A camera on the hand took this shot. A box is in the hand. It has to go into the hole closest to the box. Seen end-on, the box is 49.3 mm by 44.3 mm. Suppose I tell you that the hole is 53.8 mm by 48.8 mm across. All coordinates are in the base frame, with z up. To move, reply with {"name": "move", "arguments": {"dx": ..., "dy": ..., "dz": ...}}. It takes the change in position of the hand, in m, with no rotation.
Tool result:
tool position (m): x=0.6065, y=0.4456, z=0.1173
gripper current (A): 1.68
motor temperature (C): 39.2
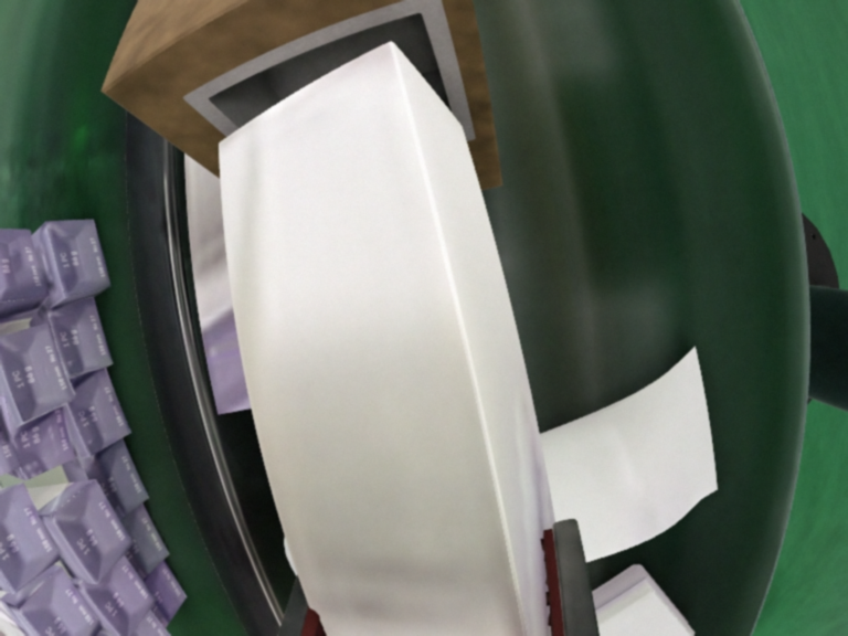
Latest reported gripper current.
1.68 A
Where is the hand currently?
x=0.6065, y=0.4456, z=0.1173
